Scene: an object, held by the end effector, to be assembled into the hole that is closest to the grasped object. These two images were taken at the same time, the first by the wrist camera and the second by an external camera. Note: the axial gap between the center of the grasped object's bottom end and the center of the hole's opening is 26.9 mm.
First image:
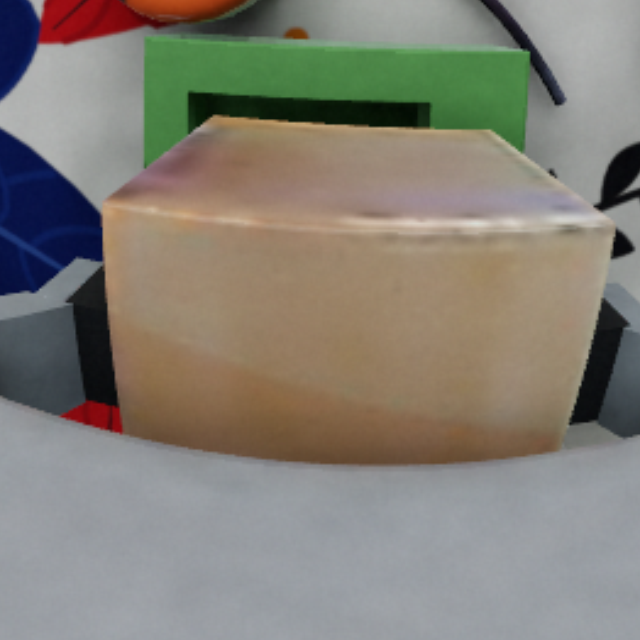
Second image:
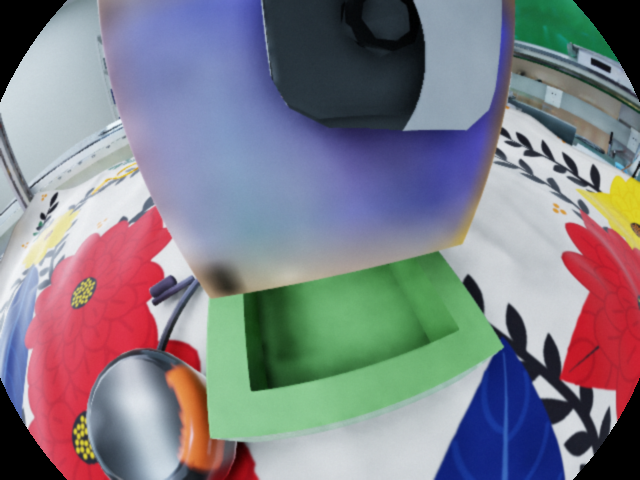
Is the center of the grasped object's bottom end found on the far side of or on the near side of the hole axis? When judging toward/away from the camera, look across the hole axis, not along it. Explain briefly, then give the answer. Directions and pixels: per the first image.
The first image: leading end at [344, 255], hole at [304, 215]
The second image: leading end at [319, 197], hole at [334, 280]
Let g be the gap along the axis, d the offset away from the first image's camera, and s the offset to the right in the first image
s ≈ 10.0 mm
In the first image it looks 7.6 mm out along the axis: 0.35 g + 0.93 d - 0.09 s = 7.6
In the second image it looks 24.0 mm out along the axis: 0.61 g + 0.18 d + 0.77 s = 24.0
Solving: g = 27.0 mm, d = -1.0 mm
So: near side
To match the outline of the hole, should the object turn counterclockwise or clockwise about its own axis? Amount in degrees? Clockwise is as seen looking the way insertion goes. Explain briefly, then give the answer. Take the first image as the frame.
Across its leading end, its midline runs from [210, 243] to [478, 256]
Matched to the hole, that would run from [210, 245] to [478, 254]
So it's rolled about 1° clockwise
So: counterclockwise, 1°
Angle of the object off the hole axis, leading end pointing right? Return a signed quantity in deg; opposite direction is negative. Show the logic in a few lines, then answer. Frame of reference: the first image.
Leading end at [344, 255]
50 mm back along its center line: [347, 397]
If it were straight, that would be at [350, 396]
The difference has a component of 3.5 px left
At about 7.47 px/mm, that's 3.5 / 7.47 = 0.5 mm
Its tail end leans asin(0.5 / 50) = 1° that way, so its leading end points right
So: +1
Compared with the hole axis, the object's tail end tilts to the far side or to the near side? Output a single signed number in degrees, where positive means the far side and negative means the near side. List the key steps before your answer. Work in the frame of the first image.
If it were straight, the object would be seen about 24° from end-on
It's seen about 25° from end-on
Its tail end leans 25 - 24 = 1° to the far side, so its leading end points to the near side
So: +1
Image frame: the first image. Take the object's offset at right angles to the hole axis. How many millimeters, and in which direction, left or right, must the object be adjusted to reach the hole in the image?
10.0 mm, left
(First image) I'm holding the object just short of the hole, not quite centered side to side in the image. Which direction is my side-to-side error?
Rightward.
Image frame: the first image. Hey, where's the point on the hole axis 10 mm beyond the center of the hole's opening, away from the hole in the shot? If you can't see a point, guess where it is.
[302, 228]
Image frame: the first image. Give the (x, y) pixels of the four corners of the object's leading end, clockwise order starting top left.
[212, 114], [492, 129], [461, 361], [211, 350]
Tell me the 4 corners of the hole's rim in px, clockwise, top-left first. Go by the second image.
[242, 239], [381, 211], [459, 329], [250, 391]
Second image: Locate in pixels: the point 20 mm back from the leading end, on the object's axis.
[315, 131]
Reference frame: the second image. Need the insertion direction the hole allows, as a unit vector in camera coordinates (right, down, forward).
[0.07, 0.74, 0.67]
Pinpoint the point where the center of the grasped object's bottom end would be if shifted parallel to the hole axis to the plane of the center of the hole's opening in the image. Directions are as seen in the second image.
[324, 260]
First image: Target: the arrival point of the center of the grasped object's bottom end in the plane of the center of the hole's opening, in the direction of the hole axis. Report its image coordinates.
[343, 213]
